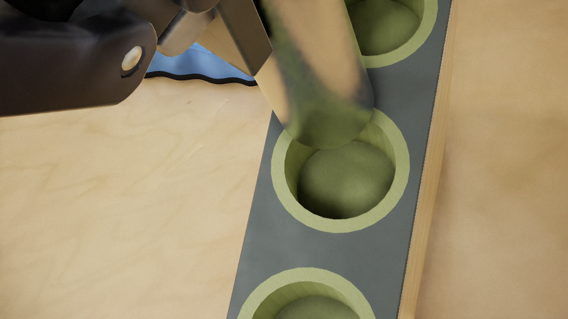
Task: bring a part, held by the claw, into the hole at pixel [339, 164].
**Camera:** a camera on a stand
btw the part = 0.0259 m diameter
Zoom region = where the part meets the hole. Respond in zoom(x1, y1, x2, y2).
zoom(160, 0, 470, 310)
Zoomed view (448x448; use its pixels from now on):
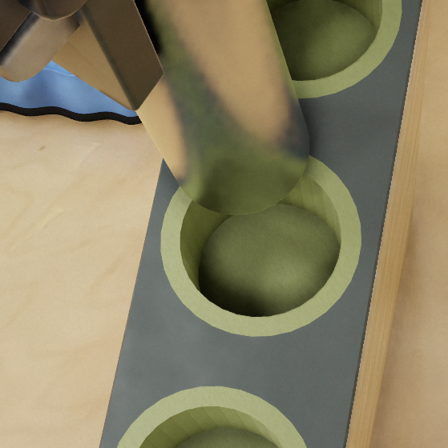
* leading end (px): [241, 153]
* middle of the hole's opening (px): [259, 238]
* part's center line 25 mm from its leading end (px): [215, 95]
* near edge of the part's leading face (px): [261, 214]
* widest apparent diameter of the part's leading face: 138 px
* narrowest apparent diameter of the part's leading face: 124 px
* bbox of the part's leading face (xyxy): [174, 91, 310, 217]
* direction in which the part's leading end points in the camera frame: [0.22, 0.34, 0.92]
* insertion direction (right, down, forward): [0.15, 0.30, 0.94]
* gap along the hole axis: 1.5 mm
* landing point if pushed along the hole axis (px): [242, 156]
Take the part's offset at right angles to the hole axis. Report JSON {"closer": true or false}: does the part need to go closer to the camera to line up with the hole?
{"closer": true}
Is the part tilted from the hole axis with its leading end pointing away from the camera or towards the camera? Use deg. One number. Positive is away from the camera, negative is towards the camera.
-4
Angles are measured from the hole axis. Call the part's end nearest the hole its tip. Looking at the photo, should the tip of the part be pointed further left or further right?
It should be pointed further left.
